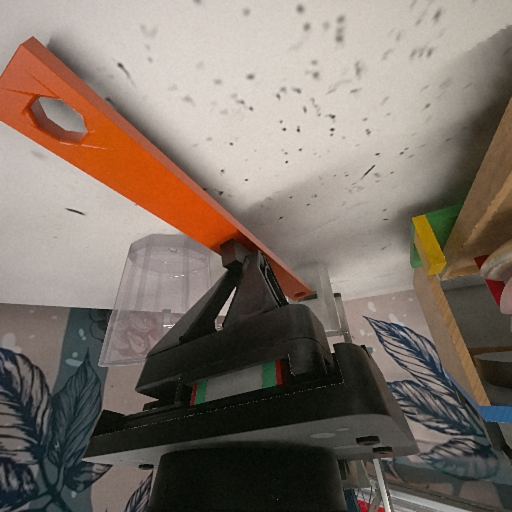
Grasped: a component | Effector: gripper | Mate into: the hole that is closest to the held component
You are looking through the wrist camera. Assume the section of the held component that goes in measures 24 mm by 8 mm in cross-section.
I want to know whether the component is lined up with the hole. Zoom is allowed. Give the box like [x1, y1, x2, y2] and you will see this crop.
[230, 250, 330, 350]
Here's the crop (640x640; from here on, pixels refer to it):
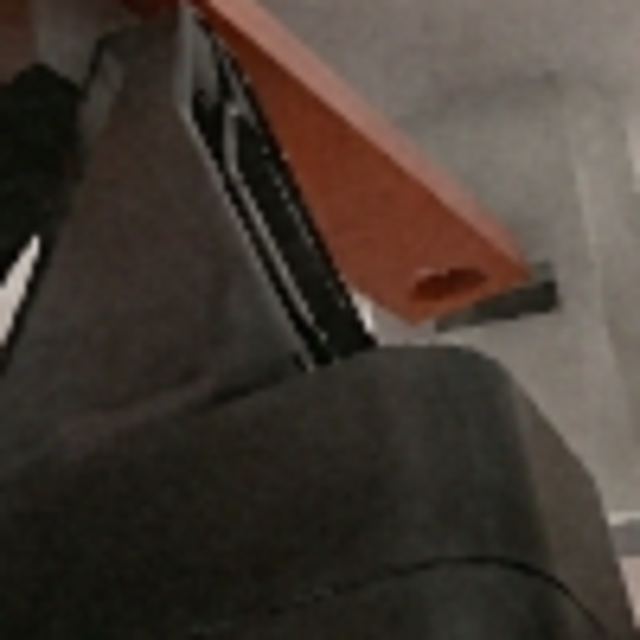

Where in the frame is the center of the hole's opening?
(492, 297)

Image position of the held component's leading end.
(464, 283)

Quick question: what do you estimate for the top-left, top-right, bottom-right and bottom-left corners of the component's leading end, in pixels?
(398, 286), (518, 238), (533, 279), (411, 327)

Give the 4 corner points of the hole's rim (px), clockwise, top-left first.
(429, 286), (551, 259), (561, 310), (436, 334)

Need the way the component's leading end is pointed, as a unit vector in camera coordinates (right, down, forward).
[0.50, 0.39, 0.77]

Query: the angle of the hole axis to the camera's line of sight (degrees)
26

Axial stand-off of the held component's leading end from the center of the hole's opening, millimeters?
Can't tell exactly at this size: roughly 0 to 27 mm. A closer look would settle it.

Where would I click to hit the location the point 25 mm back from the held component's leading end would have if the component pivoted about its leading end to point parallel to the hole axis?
(395, 266)

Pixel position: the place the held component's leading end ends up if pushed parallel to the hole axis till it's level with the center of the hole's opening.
(489, 289)

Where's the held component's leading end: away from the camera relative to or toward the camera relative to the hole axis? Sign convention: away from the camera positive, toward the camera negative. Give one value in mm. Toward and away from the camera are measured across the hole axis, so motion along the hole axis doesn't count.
1

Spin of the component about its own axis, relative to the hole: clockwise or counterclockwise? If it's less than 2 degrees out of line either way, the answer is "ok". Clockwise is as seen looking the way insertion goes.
counterclockwise

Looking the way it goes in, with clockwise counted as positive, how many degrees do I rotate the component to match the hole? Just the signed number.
+12

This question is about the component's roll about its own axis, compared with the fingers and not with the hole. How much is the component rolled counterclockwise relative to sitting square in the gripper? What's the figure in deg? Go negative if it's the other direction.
1

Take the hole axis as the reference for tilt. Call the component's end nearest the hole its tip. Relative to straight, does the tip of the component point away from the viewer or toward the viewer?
away

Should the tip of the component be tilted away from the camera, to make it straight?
No

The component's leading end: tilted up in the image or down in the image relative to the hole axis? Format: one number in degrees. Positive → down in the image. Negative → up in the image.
9
